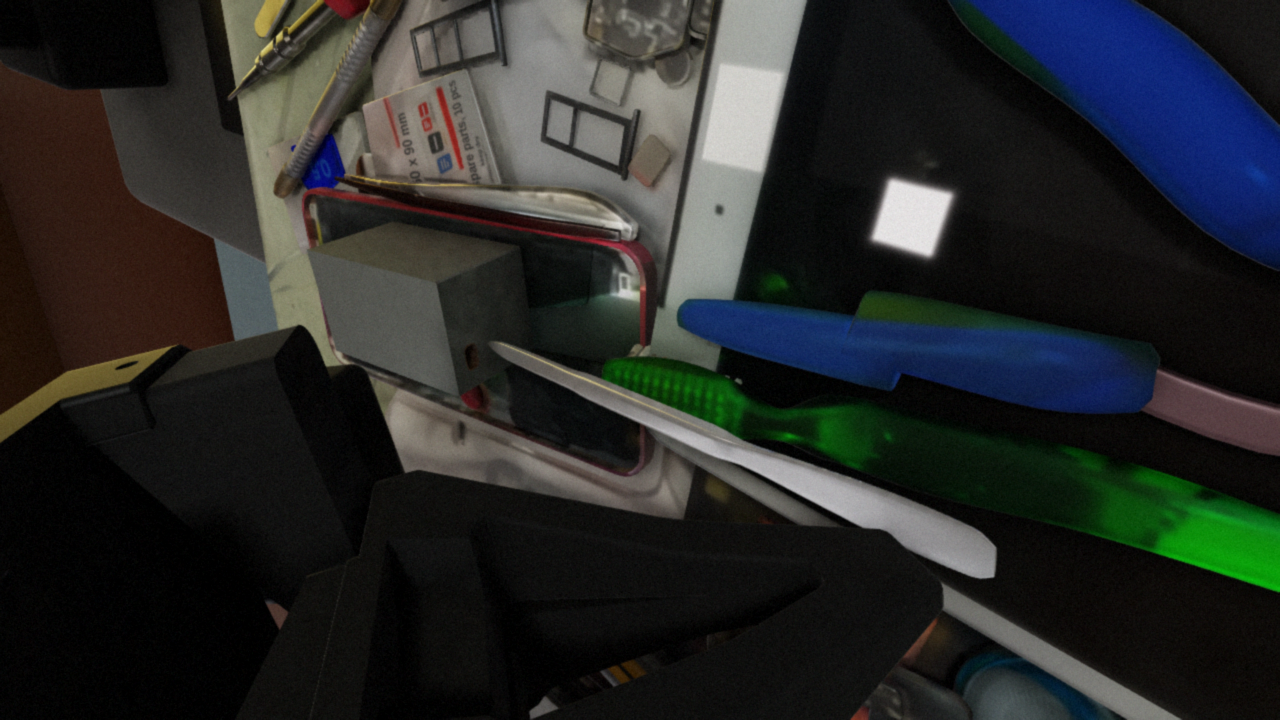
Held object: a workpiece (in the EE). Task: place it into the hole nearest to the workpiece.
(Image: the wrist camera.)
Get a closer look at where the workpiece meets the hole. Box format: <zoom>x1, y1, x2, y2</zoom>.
<zoom>430, 290, 560, 420</zoom>
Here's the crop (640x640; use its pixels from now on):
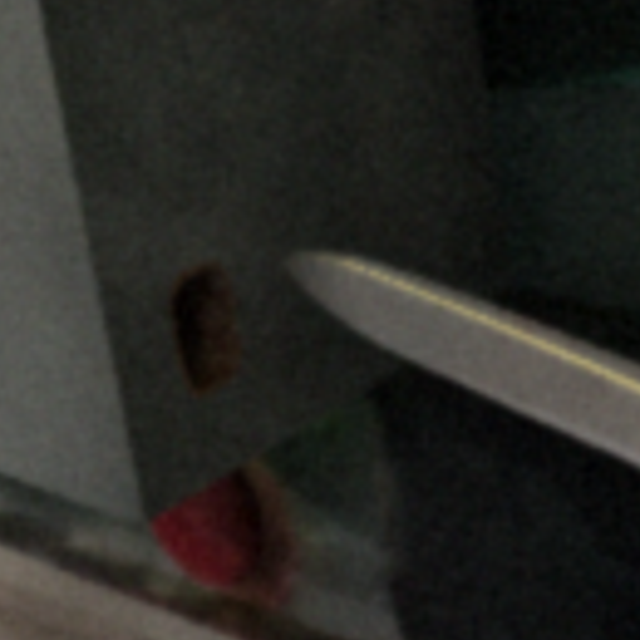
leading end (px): (288, 264)
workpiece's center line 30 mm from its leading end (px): (537, 371)
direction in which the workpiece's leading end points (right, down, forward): [-0.62, -0.21, 0.75]
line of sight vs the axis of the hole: 45°
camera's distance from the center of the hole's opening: 20.6 cm
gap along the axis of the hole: 1 mm
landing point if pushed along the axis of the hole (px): (277, 260)
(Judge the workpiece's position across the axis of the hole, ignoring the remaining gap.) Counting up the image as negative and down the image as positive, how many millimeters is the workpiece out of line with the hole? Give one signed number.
-5 mm
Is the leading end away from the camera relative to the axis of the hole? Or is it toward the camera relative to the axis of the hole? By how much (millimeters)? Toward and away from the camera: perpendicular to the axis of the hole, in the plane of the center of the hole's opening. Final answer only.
away, 4 mm
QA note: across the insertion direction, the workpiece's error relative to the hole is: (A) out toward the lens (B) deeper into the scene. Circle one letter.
B
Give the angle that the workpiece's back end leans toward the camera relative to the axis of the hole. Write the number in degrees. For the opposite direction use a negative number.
18
